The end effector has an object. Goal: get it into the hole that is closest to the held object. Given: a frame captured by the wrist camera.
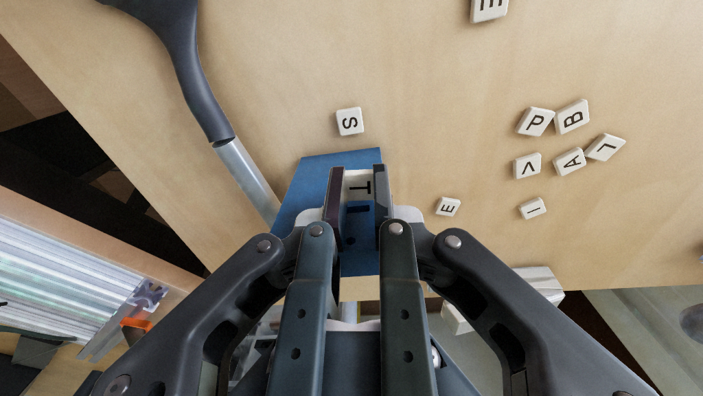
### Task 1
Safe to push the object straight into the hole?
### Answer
Not yet. Swing the object's rear end 4° left and 6° away from the camera, pivoting on its leading end. Shift the object 0.0063 m left and 0.0028 m toward the camera. Then guide it straight in.
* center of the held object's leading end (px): (360, 198)
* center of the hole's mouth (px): (351, 209)
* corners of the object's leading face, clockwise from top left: (344, 196), (377, 195), (377, 200), (344, 201)
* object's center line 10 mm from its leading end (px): (359, 185)
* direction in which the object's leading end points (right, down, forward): [0.08, 0.73, 0.68]
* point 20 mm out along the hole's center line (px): (345, 180)
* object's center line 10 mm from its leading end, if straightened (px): (358, 184)
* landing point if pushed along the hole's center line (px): (361, 204)
